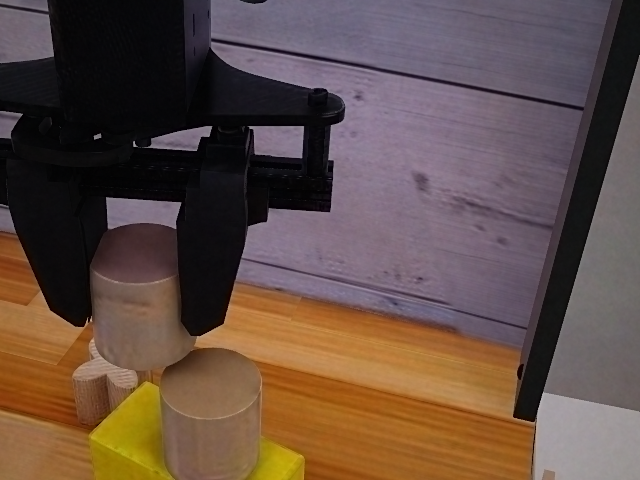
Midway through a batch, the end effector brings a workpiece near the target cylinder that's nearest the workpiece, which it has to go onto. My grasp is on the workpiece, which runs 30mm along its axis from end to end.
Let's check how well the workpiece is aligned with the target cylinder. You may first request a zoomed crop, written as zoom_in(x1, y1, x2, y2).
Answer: zoom_in(0, 110, 370, 480)
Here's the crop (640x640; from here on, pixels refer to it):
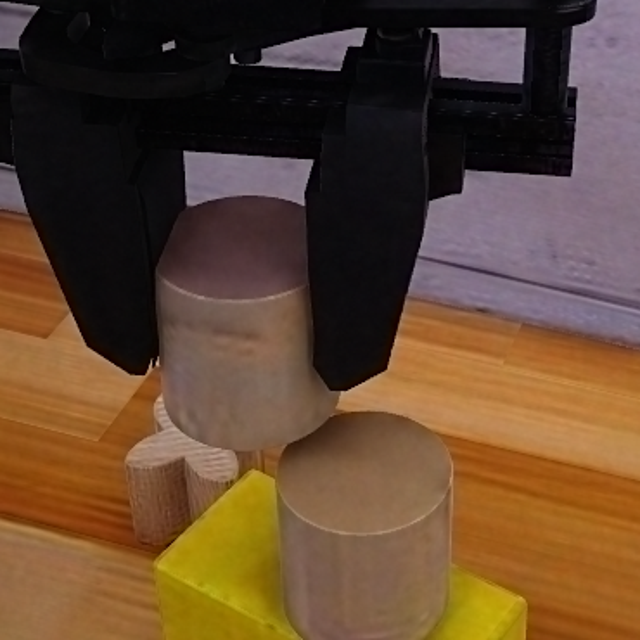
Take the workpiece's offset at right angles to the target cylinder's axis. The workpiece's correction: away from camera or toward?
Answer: Toward the camera.
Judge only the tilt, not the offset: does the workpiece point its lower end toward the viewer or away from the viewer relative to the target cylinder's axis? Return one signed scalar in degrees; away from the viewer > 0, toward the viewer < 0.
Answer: -1
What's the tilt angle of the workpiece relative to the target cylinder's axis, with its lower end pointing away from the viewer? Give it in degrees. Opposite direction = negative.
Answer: -1
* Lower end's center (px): (253, 393)
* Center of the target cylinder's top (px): (364, 468)
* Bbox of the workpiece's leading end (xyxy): [163, 338, 341, 453]
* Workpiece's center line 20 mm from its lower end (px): (247, 298)
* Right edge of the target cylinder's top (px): (454, 462)
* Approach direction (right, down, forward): [-0.06, 0.82, 0.57]
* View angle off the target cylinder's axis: 46°
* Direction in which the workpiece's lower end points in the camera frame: [-0.06, 0.82, 0.56]
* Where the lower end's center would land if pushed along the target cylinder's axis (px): (254, 407)
